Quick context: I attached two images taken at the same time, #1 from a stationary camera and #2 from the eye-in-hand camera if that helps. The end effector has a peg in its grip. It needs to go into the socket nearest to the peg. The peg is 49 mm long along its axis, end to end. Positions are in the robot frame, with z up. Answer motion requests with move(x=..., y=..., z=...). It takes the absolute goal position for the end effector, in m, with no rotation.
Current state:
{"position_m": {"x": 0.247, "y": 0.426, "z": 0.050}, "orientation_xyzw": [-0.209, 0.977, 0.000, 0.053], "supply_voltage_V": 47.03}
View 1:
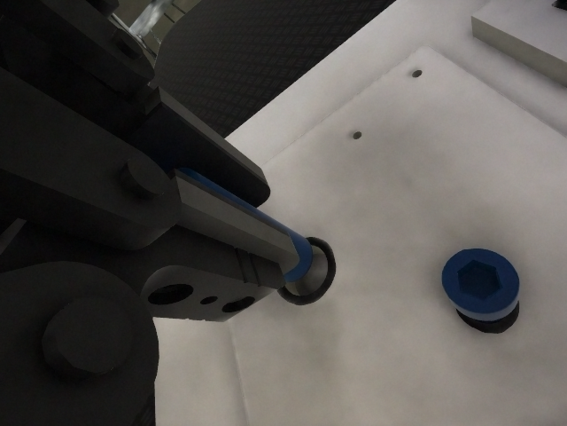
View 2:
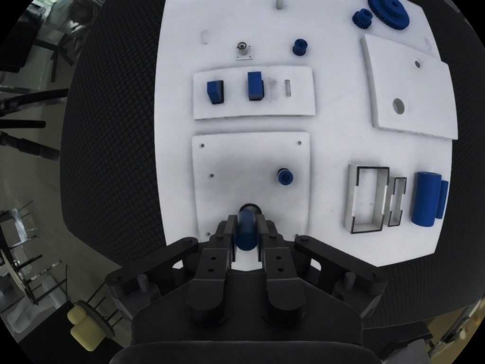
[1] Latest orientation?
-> [-0.209, 0.977, 0.000, 0.053]
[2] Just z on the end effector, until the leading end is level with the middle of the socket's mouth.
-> move(x=0.247, y=0.426, z=0.046)
